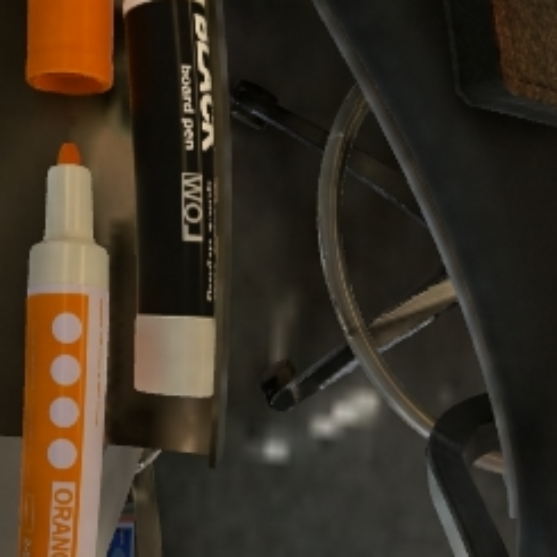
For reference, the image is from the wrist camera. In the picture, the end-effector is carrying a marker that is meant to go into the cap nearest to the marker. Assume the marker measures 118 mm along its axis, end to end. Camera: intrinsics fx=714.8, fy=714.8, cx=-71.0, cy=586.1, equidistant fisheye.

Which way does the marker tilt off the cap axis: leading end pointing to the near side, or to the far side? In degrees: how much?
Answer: 10° to the far side
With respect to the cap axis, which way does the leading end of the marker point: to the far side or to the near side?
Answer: far side
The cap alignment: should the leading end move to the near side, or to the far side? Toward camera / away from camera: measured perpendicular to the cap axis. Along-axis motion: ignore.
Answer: near side
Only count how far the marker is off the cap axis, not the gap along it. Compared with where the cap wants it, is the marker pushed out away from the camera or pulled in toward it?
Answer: Pushed out
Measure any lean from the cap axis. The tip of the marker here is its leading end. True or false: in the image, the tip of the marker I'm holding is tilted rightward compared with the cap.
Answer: False
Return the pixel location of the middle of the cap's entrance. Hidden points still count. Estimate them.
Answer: (68, 83)
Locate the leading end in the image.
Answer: (69, 144)
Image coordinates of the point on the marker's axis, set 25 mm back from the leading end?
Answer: (68, 250)
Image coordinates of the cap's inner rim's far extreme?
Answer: (68, 92)
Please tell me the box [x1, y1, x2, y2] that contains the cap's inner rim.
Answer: [35, 74, 102, 92]
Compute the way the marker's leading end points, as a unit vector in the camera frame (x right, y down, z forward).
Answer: [0.03, -0.97, -0.24]
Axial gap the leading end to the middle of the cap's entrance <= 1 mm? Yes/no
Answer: no
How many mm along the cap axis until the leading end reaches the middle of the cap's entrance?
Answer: 12.4 mm
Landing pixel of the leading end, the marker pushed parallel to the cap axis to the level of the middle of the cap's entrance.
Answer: (70, 92)
